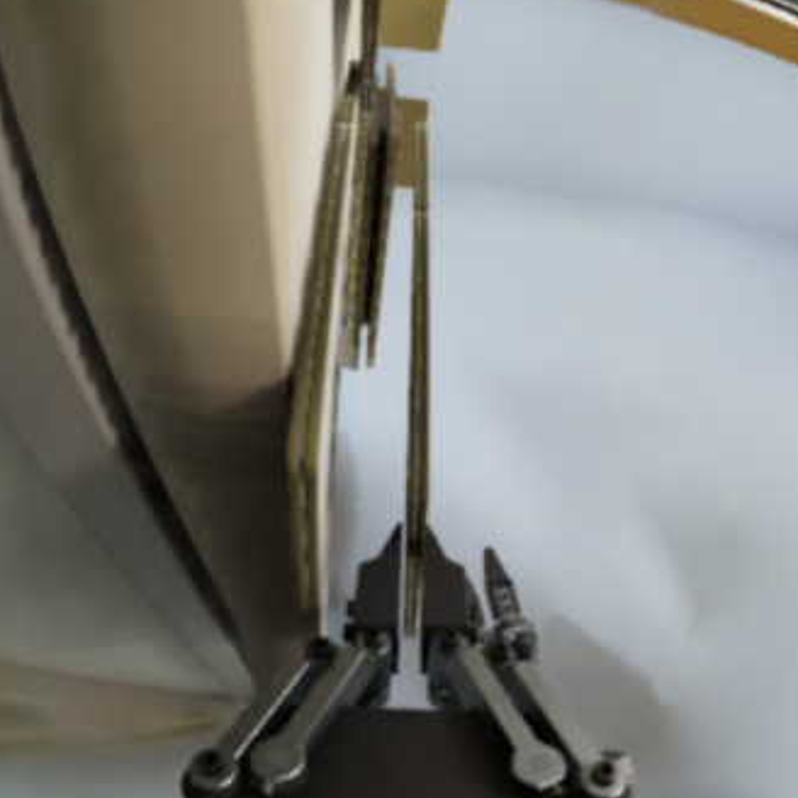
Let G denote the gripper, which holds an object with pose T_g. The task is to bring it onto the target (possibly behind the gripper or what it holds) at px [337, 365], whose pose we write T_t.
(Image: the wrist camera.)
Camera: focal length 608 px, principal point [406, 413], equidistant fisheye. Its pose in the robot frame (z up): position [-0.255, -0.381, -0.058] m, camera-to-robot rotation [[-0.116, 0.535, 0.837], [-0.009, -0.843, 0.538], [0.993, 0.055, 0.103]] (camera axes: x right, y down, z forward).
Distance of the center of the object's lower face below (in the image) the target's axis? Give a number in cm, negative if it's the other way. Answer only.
0.77
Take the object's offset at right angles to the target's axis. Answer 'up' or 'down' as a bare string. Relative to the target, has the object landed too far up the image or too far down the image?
down
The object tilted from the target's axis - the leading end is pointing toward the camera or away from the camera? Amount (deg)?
away, 6°
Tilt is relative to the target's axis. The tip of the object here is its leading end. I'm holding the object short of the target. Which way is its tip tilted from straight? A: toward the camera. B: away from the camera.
B
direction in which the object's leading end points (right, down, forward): [-1.00, -0.02, 0.01]
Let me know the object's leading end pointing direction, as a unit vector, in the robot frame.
[0.11, 0.03, -0.99]
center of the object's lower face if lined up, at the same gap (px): [412, 369]
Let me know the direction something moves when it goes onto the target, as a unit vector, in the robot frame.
[0.00, 0.00, -1.00]
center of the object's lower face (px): [408, 385]
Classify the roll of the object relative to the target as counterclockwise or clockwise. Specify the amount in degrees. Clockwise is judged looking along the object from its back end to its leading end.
counterclockwise, 7°
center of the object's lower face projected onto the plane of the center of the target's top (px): [337, 381]
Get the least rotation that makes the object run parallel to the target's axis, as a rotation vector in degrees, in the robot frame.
[-2, 6, 0]
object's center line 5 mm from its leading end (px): [418, 385]
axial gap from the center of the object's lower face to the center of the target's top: 3.56 cm
